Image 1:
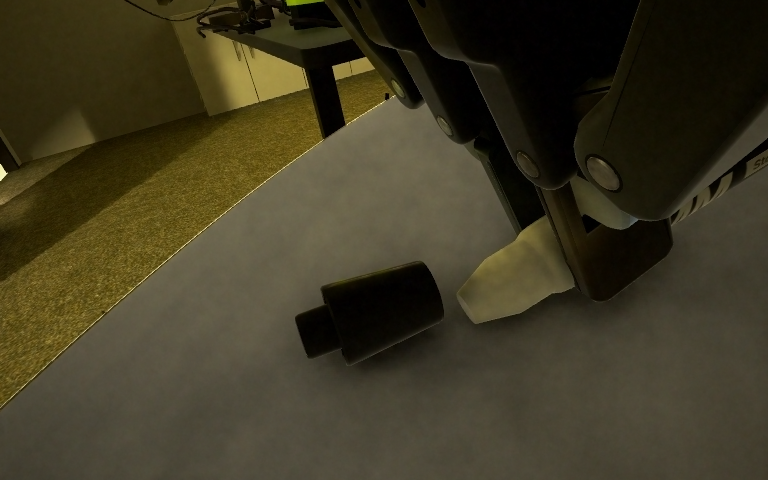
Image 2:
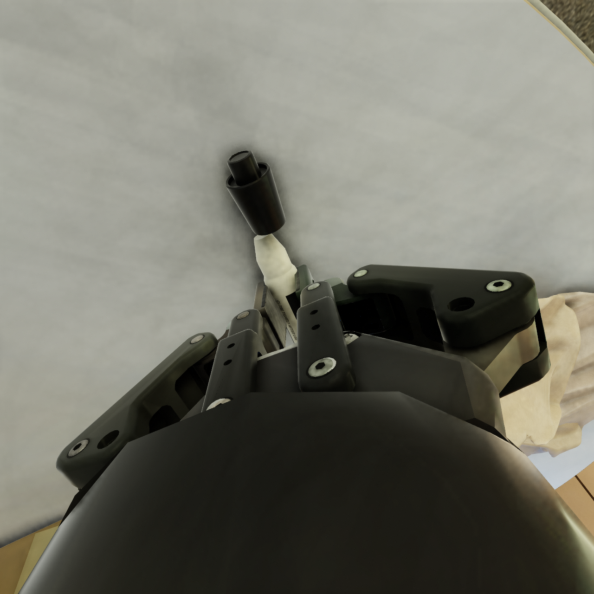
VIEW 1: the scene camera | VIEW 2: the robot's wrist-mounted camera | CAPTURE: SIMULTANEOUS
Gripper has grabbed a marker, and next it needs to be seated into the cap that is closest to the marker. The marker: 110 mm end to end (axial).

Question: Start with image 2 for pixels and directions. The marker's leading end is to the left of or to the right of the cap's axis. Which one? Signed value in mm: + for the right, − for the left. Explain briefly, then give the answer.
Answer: Leading end at (261, 235), cap at (269, 224)
Gap along the axis ≈ 6.4 mm
Pushed straight in, it lands at (256, 223)
Its miss has a component of 11.4 px to the left
Scale that way ≈ 2.32 px/mm
Offset = 11.4 / 2.32 = 4.9 mm
So: -4.9

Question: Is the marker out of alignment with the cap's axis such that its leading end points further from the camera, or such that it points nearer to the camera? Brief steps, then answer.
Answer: Leading end at (261, 235)
30 mm back along its center line: (286, 289)
If it were straight, that would be at (284, 282)
The difference has a component of 8.9 px nearer to the camera
At about 1.28 px/mm, that's 8.9 / 1.28 = 7.0 mm
Its rear end leans asin(7.0 / 30) = 13° that way, so its leading end points further from the camera
So: further

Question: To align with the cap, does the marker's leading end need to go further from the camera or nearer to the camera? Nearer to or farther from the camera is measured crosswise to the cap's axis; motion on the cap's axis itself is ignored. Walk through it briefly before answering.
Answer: Image 2: leading end at (261, 235), cap at (269, 224)
Image 1: leading end at (466, 308), cap at (428, 291)
Let g be the gap along the axis, d the offset away from image 2's camera, and s the offset to the right in image 2
s ≈ -4.9 mm
In image 2 it looks 3.3 mm out along the axis: 0.87 g - 0.49 d - 0.01 s = 3.3
In image 1 it looks 6.6 mm across the axis (down is positive): 0.83 d - 0.55 s = 6.6
Solving: g = 6.4 mm, d = 4.7 mm
So: nearer
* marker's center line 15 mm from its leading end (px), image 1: (520, 274)
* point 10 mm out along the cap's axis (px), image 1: (467, 276)
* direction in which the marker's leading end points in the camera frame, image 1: [-0.86, 0.51, -0.09]
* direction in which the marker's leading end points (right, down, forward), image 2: [-0.36, -0.80, -0.48]
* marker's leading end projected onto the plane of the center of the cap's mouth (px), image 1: (440, 318)

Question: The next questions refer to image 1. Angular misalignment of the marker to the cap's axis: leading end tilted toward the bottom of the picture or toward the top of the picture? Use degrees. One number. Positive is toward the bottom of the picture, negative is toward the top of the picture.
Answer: +11

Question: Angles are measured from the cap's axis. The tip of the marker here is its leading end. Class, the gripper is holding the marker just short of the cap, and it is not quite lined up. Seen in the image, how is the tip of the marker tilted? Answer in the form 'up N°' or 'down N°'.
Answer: down 11°
